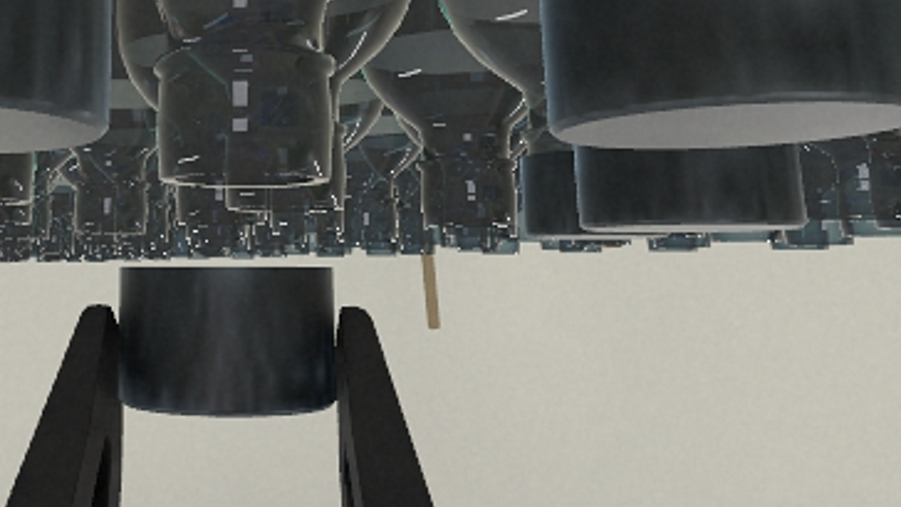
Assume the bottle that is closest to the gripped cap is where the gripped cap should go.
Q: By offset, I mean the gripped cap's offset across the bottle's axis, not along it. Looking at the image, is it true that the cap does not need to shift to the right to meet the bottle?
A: No
